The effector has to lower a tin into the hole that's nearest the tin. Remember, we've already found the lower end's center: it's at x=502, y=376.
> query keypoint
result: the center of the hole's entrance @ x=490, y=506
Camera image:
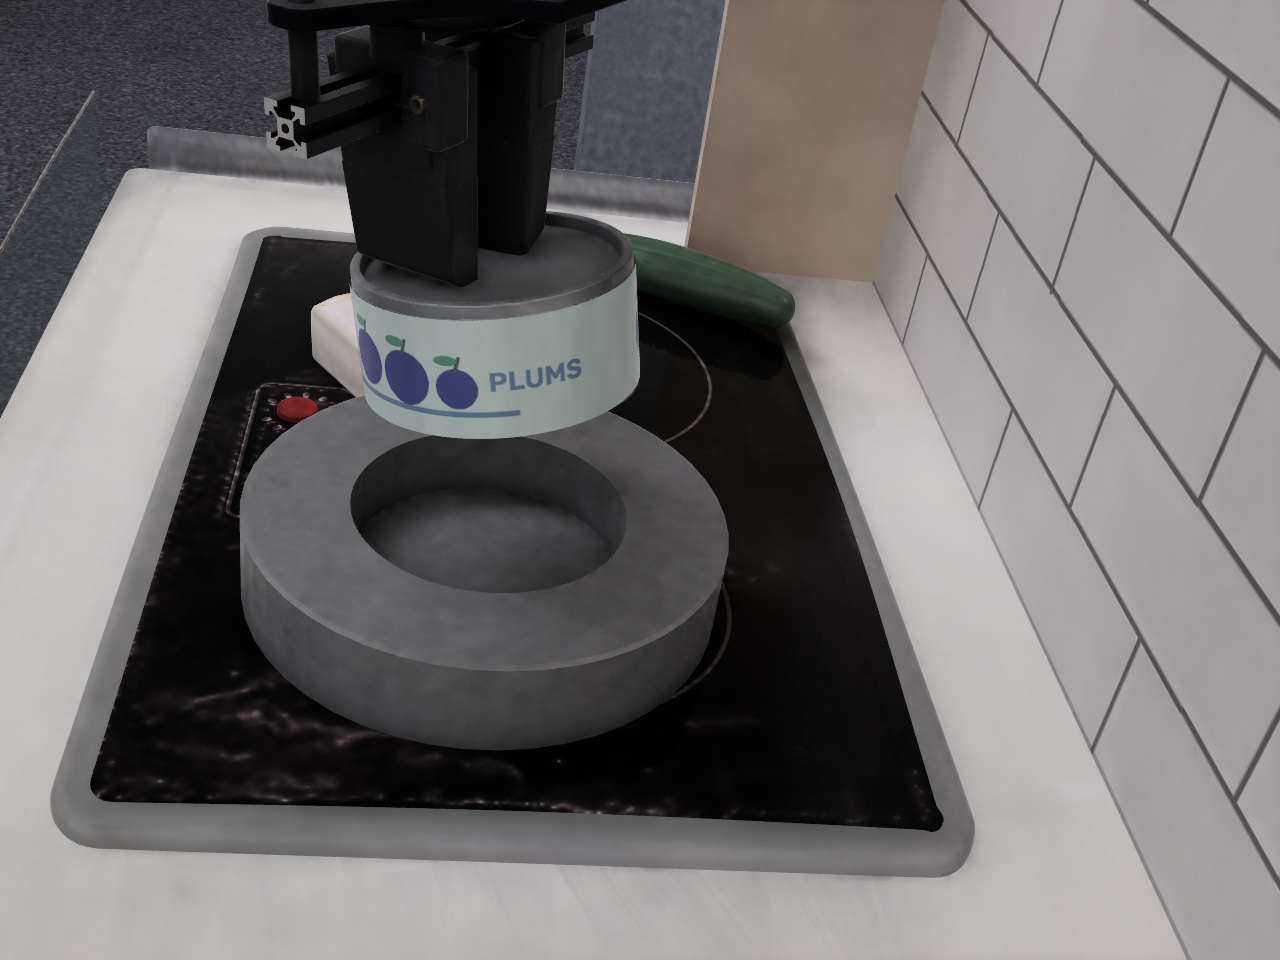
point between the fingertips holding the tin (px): x=451, y=257
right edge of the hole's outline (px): x=626, y=519
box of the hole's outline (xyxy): [351, 431, 626, 592]
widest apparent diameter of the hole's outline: 277 px
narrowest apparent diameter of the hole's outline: 160 px

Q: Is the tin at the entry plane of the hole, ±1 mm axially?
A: no
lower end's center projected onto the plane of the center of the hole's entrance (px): x=490, y=497

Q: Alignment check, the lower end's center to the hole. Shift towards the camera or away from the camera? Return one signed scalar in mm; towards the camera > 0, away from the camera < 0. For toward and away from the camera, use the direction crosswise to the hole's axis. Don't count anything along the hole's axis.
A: 3.9

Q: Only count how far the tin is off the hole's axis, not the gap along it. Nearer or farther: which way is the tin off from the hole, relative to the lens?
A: Farther

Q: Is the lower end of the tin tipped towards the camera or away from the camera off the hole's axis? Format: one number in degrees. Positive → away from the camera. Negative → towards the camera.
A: -6

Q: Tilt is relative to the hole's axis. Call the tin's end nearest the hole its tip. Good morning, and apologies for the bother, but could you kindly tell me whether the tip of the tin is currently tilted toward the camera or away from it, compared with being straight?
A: Toward

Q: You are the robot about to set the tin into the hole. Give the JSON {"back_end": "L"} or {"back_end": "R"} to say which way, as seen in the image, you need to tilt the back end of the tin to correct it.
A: {"back_end": "R"}

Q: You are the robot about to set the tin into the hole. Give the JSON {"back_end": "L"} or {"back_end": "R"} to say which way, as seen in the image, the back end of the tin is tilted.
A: {"back_end": "L"}
